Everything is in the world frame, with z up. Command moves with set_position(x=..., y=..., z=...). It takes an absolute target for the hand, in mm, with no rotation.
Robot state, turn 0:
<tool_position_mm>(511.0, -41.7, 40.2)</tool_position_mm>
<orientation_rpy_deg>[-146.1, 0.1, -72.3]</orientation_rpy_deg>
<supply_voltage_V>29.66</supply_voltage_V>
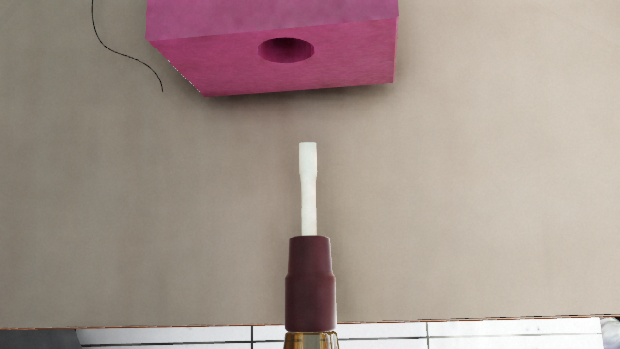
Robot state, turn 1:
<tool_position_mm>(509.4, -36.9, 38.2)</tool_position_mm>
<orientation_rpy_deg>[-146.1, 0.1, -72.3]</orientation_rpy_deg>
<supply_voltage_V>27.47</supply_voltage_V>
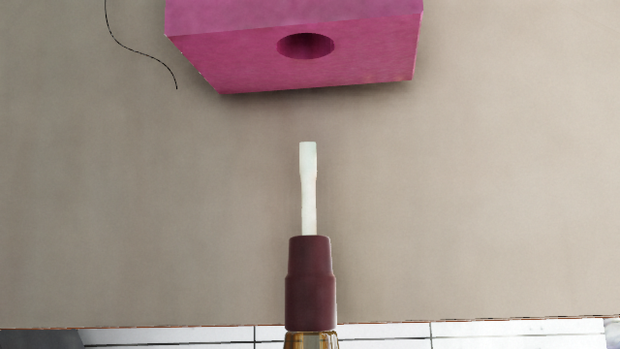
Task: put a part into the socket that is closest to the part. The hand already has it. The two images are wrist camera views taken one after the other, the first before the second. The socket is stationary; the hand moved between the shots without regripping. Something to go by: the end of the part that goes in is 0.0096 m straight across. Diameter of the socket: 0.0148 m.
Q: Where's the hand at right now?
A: (509.4, -36.9, 38.2)
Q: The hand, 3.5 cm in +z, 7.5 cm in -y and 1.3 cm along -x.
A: set_position(x=496.4, y=-111.9, z=73.2)
